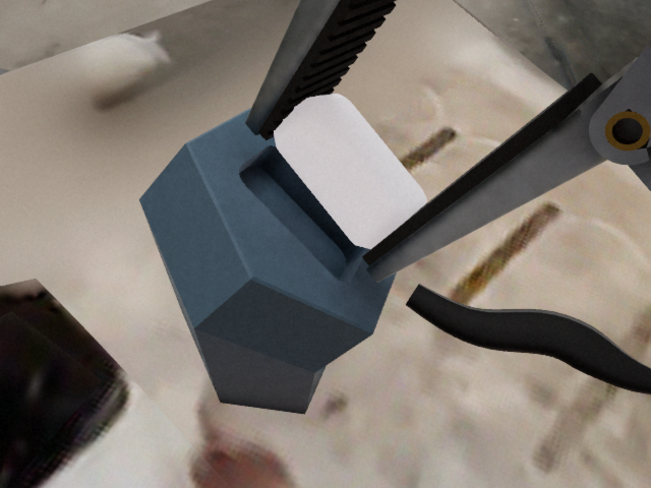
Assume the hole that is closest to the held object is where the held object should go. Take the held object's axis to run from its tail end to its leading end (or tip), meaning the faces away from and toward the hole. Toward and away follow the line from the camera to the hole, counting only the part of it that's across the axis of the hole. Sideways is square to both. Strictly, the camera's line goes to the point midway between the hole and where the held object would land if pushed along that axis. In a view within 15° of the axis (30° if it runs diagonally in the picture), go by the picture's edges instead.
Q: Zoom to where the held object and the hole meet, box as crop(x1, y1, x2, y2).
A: crop(170, 80, 410, 320)
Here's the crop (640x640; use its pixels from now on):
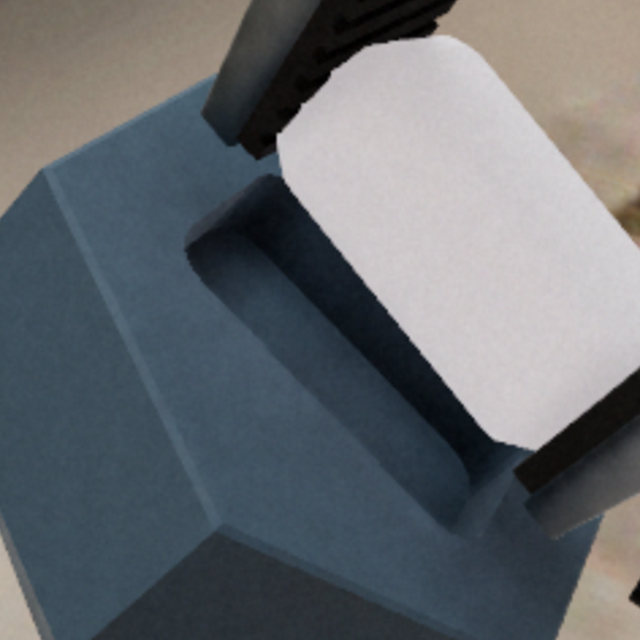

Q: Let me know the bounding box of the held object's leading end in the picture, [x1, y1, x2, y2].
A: [257, 135, 584, 464]

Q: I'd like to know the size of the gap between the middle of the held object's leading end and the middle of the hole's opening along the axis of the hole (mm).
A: 11.6 mm

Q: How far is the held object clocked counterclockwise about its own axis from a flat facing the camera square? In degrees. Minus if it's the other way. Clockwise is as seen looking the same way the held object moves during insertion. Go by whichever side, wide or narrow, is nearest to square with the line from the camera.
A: -9

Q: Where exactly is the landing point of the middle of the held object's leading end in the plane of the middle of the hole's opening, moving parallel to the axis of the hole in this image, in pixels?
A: x=356, y=354

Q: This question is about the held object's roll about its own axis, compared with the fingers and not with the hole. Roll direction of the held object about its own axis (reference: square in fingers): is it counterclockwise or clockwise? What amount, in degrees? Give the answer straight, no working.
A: clockwise, 1°

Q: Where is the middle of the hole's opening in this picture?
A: x=369, y=348

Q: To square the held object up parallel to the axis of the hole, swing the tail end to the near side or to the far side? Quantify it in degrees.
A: 0°

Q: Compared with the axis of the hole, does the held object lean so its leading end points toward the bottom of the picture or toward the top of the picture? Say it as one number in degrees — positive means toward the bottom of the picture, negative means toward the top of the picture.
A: 1

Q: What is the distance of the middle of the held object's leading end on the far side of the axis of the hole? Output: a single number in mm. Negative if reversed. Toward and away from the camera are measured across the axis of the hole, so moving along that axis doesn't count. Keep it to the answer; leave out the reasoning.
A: -2.8

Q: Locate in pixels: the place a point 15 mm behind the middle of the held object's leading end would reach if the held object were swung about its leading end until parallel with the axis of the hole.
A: x=534, y=193

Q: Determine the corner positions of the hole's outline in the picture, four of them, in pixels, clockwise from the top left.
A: x=166, y=245, x=278, y=162, x=536, y=433, x=471, y=557

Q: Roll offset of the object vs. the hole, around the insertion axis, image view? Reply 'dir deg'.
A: cw 12

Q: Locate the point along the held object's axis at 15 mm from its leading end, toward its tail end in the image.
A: x=532, y=191
